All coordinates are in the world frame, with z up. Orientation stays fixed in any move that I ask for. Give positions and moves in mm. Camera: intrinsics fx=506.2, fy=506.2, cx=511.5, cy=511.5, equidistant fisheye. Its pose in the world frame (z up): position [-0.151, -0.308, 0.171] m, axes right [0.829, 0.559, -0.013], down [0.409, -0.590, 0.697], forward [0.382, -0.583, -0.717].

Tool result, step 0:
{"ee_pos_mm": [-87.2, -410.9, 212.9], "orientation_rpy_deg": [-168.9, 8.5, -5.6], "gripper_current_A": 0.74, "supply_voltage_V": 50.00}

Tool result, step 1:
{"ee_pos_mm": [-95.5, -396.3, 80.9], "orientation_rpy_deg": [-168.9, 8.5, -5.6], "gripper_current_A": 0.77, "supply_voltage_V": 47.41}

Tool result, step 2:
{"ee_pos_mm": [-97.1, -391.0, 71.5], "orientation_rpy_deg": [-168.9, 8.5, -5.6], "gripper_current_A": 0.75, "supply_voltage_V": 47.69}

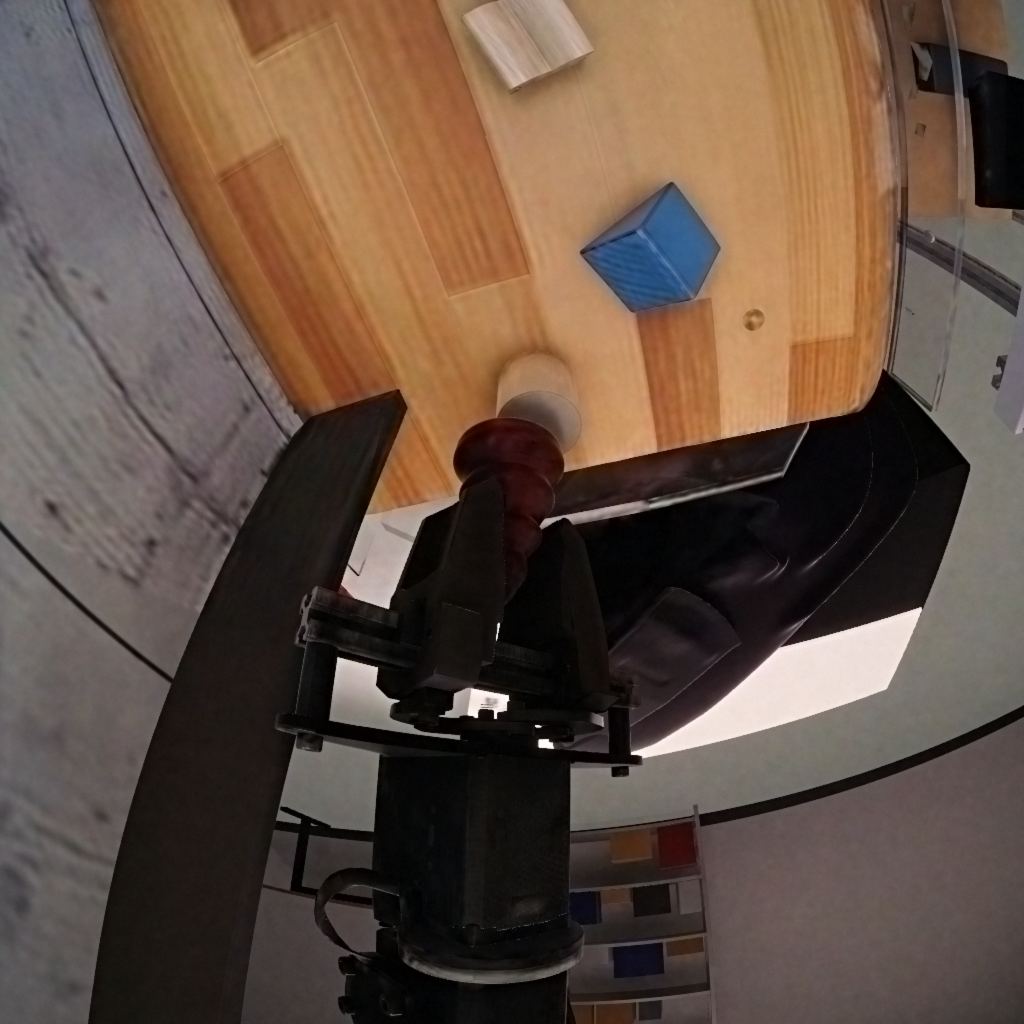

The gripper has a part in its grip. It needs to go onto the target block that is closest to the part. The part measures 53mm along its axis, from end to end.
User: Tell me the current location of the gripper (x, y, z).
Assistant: [-97.1, -391.0, 71.5]
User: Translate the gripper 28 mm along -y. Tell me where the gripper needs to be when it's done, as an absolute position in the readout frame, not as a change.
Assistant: [-97.1, -419.0, 71.5]
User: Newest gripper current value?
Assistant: 0.75 A
